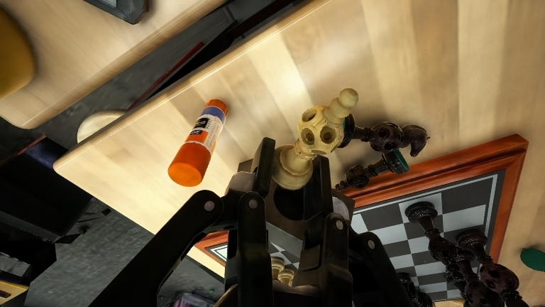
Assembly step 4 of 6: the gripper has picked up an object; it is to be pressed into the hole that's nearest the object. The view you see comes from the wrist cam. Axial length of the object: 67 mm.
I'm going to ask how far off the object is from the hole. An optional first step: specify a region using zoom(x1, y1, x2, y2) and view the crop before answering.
zoom(190, 50, 400, 260)
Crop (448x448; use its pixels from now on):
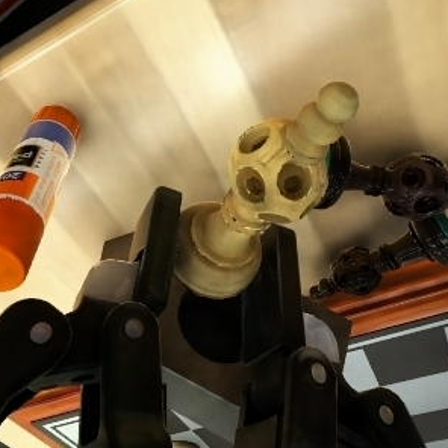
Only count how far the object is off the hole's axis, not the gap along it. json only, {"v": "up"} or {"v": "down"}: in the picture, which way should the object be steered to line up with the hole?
{"v": "down"}
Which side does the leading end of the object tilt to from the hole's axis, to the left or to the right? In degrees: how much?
left, 3.6 degrees
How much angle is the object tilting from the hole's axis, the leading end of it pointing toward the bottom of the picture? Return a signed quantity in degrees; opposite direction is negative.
-2.1
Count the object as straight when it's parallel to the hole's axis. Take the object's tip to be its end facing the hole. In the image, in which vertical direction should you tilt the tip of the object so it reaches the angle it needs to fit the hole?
Down
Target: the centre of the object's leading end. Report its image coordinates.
[208, 253]
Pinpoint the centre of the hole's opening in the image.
[221, 317]
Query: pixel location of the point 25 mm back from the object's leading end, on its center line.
[244, 209]
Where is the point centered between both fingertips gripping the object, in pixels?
[215, 223]
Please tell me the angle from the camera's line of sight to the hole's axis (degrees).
29.3 degrees
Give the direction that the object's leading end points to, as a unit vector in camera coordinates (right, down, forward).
[-0.30, 0.50, 0.81]
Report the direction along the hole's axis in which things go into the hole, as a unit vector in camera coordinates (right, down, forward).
[-0.24, 0.54, 0.80]
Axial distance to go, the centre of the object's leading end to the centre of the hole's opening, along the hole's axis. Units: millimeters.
27.8 mm
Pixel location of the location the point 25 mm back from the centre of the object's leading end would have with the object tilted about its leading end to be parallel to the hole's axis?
[238, 205]
